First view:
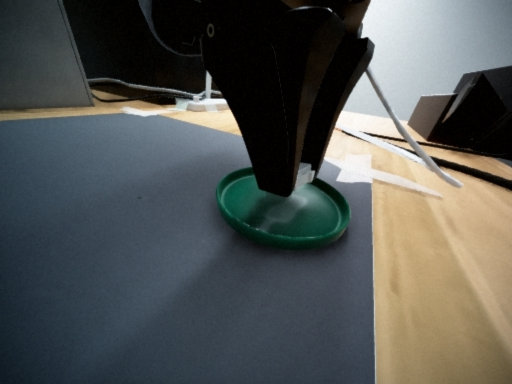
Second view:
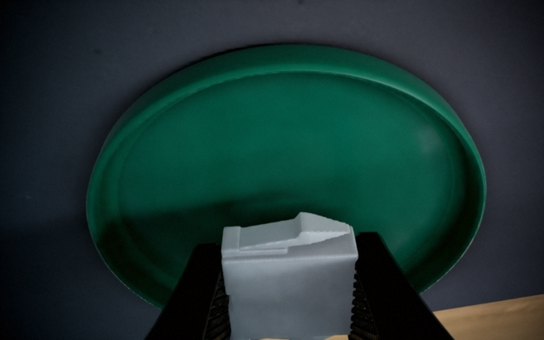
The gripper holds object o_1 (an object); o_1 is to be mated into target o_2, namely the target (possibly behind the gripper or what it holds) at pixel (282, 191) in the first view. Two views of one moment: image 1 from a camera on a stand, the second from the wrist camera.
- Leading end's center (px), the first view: (286, 180)
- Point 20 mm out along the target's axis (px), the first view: (288, 164)
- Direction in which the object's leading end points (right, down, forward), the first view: [0.06, 0.91, 0.41]
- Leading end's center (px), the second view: (290, 268)
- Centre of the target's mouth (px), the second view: (287, 232)
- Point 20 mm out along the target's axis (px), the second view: (293, 310)
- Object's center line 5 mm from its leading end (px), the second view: (291, 285)
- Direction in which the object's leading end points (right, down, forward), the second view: [-0.01, -0.53, 0.85]
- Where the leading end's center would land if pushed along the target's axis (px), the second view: (288, 236)
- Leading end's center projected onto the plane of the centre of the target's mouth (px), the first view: (283, 192)
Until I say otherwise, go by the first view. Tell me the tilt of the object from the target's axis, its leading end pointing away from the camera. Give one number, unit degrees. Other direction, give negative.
-4
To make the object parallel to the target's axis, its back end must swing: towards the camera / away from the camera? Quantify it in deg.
4 degrees towards
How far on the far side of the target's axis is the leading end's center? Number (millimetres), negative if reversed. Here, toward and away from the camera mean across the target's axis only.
-0.5
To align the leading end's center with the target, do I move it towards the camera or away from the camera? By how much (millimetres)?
0.5 mm away
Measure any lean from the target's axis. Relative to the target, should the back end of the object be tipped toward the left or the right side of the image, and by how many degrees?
Toward the right side, 11 degrees
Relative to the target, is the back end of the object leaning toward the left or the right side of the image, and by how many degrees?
Toward the left side, 11 degrees
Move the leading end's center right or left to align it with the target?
Left
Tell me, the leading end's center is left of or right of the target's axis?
Right
